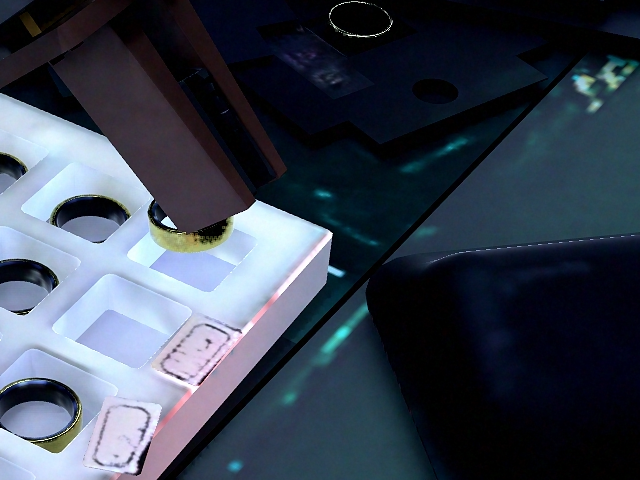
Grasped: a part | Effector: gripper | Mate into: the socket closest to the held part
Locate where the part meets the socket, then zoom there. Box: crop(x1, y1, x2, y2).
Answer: crop(60, 140, 280, 360)
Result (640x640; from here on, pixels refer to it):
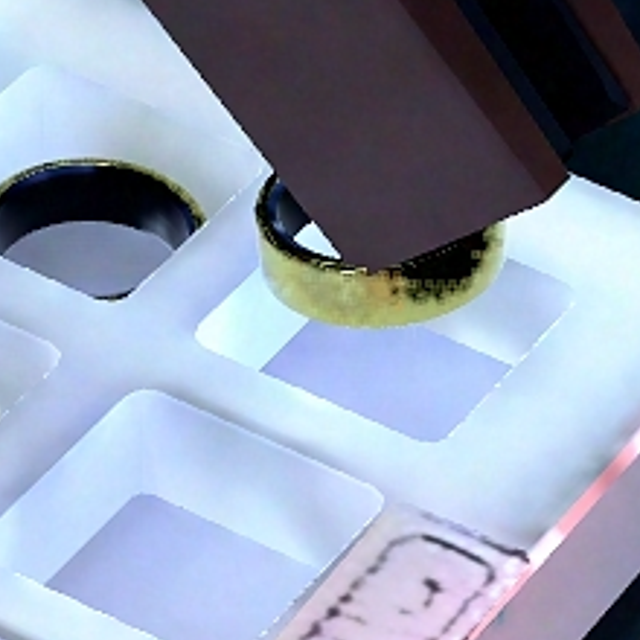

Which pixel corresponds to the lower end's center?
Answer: (384, 260)

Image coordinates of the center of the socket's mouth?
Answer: (388, 314)

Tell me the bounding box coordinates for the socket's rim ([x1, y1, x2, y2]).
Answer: [189, 189, 582, 446]

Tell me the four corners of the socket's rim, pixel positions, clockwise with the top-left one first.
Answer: (189, 338), (342, 189), (582, 291), (436, 446)

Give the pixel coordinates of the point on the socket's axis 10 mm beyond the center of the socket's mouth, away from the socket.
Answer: (393, 233)

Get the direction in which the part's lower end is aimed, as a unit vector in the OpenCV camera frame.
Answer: [0.04, 0.81, 0.58]

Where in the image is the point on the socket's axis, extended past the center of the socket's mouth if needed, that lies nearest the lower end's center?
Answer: (391, 257)

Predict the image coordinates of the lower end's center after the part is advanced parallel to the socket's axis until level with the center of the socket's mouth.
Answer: (380, 317)

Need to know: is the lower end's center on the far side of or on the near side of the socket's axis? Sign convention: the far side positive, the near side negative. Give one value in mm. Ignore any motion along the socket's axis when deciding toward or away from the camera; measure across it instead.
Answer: -0.5

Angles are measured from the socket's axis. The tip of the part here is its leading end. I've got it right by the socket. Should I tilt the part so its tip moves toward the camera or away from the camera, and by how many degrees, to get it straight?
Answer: Tip away from the camera, 4.1°

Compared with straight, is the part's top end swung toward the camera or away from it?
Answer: The top end is swung away from the camera.

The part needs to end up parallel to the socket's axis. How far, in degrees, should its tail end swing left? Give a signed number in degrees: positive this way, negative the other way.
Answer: -7.7

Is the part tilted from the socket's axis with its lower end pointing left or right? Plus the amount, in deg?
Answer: 7.7° right
